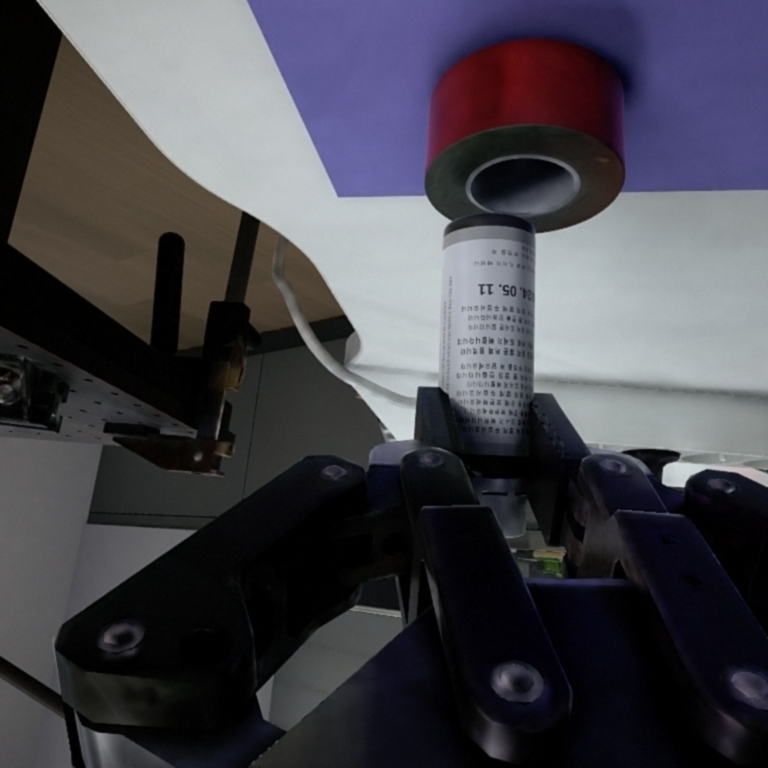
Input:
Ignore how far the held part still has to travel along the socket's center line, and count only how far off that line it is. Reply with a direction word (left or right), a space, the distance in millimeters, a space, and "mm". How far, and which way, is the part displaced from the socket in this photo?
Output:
left 8.1 mm
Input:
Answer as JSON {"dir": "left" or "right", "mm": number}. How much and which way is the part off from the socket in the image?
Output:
{"dir": "left", "mm": 8.1}
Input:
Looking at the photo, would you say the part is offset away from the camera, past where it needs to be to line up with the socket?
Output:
No
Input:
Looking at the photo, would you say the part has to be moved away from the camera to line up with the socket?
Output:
Yes
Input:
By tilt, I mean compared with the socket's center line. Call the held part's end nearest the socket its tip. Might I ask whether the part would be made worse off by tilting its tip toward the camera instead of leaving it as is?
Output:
Yes
